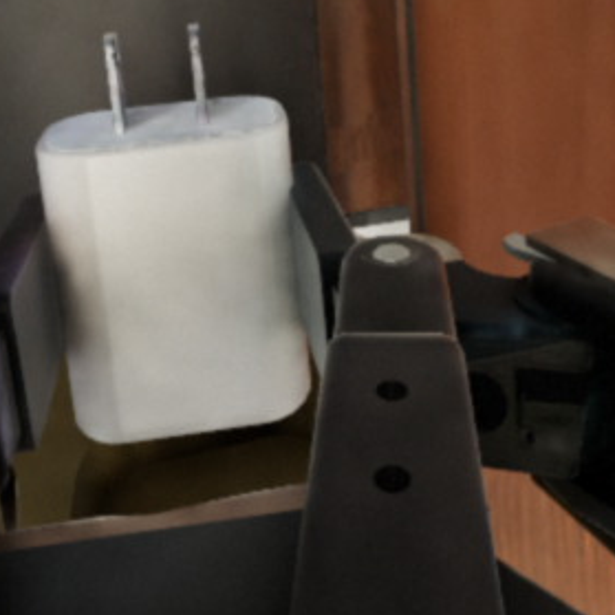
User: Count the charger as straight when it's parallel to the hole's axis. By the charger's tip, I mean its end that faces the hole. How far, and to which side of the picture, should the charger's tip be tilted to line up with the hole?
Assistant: 8° to the right

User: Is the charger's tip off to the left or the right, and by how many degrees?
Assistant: The left, 8°

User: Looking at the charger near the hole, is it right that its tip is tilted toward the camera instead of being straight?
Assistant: Yes

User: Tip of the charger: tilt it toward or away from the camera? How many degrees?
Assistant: Away, 8°

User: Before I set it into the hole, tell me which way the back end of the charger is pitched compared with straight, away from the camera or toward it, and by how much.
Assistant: Away from the camera by 8°

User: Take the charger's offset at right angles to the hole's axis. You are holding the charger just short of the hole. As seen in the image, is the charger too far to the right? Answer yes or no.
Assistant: Yes

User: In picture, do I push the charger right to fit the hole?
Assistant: No

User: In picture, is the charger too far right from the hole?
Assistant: Yes

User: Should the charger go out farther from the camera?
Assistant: No
